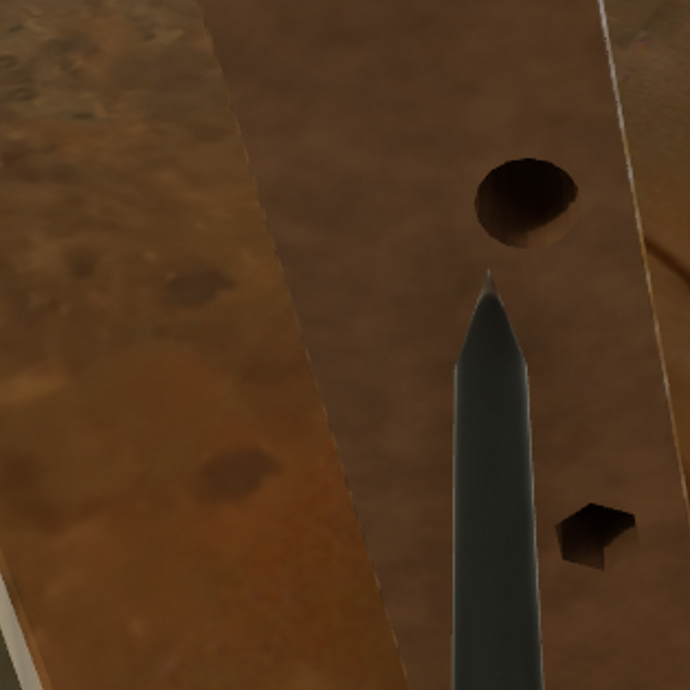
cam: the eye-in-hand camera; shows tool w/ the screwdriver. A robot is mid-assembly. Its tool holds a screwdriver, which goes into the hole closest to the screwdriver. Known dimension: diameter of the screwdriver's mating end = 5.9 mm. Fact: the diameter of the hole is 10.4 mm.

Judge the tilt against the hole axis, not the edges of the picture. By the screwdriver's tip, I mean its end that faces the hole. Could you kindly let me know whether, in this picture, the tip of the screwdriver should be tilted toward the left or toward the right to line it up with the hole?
The tip should be tilted toward the right.
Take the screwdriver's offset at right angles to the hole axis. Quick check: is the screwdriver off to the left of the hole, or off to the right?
It's off to the left.
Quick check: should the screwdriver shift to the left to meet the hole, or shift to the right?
It should shift to the right.
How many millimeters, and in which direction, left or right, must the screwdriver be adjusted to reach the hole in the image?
3.6 mm, right
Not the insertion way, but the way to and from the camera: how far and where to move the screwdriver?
1.4 mm farther from the camera
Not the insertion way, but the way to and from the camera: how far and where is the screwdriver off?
1.4 mm too close to the camera
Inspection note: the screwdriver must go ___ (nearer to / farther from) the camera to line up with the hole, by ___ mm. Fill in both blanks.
Farther from, 1.4 mm
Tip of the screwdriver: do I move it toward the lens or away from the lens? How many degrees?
Away from the lens, 8.5°
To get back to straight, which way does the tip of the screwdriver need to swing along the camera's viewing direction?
Away from the camera
